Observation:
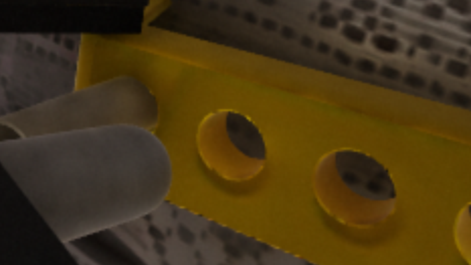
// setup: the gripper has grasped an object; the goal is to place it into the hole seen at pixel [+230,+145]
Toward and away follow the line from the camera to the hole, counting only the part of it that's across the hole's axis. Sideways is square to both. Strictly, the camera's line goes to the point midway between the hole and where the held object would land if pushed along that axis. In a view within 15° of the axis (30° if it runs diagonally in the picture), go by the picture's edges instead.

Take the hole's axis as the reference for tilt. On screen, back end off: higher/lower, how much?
Higher, 9.5°
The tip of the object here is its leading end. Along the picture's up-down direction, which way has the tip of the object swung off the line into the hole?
Downward
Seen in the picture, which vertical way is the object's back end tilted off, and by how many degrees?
Up, 9.5°
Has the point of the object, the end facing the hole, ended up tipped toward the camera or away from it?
Toward the camera
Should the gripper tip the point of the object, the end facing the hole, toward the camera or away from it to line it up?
Away from it
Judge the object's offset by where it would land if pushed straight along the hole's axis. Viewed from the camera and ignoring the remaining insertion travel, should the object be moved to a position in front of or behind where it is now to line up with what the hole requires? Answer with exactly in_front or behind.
behind
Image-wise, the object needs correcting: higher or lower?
Lower
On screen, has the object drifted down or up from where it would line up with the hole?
Up
